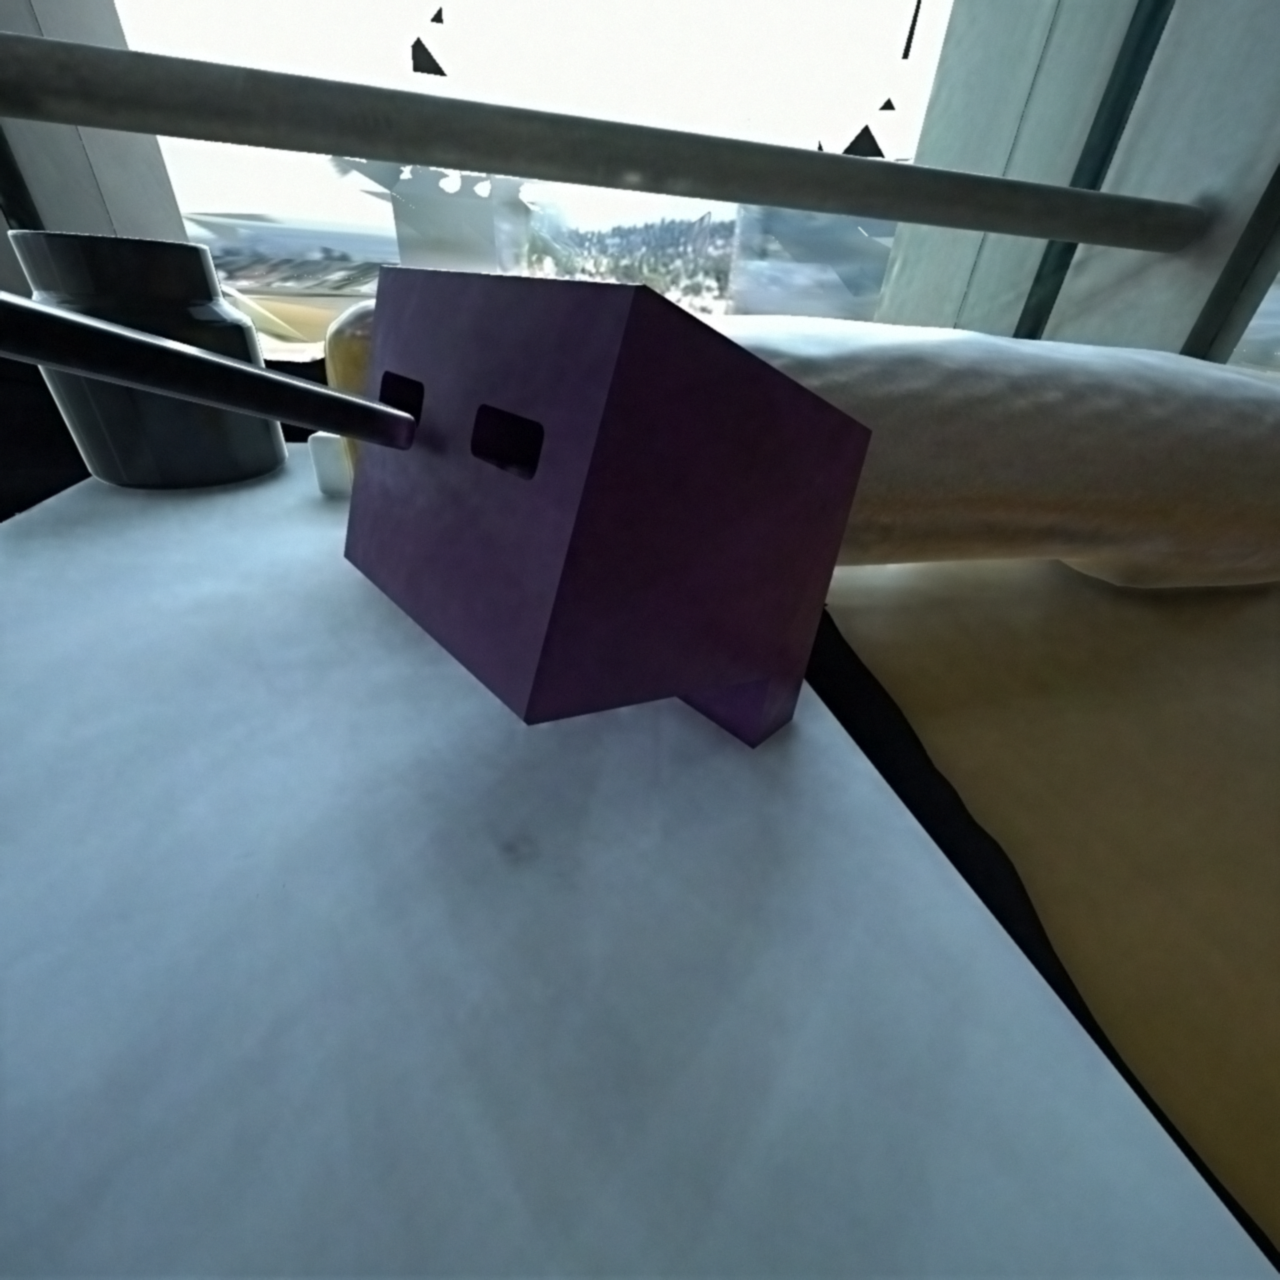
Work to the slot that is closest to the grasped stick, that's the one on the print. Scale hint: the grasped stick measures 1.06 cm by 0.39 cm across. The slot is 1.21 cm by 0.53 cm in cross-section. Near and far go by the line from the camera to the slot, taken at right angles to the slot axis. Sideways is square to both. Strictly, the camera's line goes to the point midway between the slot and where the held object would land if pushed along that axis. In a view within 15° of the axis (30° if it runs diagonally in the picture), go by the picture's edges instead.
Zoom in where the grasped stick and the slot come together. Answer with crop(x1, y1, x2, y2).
crop(0, 150, 620, 770)
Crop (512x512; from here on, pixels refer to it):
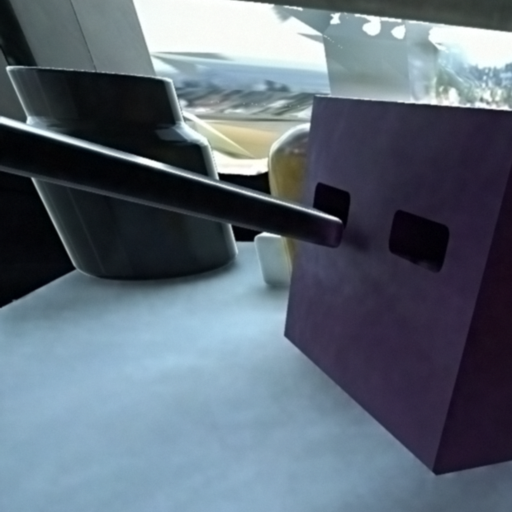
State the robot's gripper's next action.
Shift the grasped stick 3 mm toward the top of the picture and 7 mm away from the viewer. Then push it straight in.
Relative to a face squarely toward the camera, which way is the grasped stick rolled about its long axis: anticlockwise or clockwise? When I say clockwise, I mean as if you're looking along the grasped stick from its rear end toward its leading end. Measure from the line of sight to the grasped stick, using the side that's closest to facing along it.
clockwise
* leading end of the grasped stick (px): [327, 228]
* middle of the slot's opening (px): [330, 205]
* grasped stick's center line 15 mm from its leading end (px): [197, 194]
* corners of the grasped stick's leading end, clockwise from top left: [314, 207], [348, 221], [342, 251], [310, 234]
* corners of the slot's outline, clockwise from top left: [316, 181], [351, 193], [345, 232], [311, 216]
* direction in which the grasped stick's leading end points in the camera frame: [0.66, -0.03, 0.75]
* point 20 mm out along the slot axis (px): [162, 159]
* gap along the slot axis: 3 mm
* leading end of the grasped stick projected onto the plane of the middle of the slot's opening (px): [348, 233]
